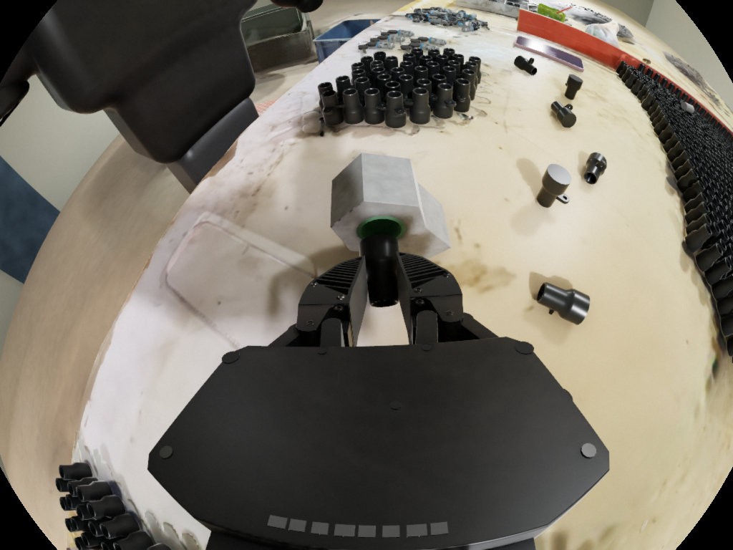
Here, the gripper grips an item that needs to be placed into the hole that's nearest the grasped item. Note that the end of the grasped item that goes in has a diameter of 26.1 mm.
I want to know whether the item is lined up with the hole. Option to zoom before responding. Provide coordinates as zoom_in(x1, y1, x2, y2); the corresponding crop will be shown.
zoom_in(310, 200, 440, 330)
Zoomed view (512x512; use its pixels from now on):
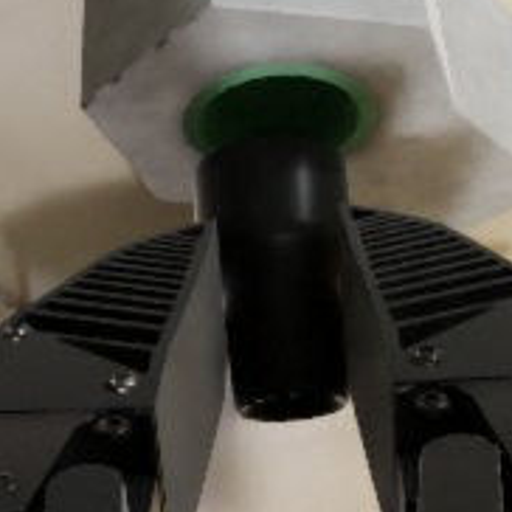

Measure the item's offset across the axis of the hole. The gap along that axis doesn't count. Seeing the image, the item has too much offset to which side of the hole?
The left

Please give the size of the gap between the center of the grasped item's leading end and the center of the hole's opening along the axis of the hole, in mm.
6.3 mm

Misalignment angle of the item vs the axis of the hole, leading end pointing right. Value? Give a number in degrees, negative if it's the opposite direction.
-1.5

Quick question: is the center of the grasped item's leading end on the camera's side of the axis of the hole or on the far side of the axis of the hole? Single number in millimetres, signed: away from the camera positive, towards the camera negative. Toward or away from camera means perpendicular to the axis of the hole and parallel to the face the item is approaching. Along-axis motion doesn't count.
5.9

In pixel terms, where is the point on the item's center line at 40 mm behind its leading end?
[292, 401]

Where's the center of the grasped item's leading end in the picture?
[269, 172]

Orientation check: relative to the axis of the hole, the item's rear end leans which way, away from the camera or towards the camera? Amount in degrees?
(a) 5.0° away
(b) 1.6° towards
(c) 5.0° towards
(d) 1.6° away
a

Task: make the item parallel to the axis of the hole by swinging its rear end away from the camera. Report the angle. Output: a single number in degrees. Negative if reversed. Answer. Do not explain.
-5.0

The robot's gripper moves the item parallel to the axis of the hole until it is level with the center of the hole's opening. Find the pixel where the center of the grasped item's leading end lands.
[267, 141]

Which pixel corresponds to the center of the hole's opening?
[279, 122]

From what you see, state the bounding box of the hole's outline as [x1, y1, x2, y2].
[200, 75, 358, 163]
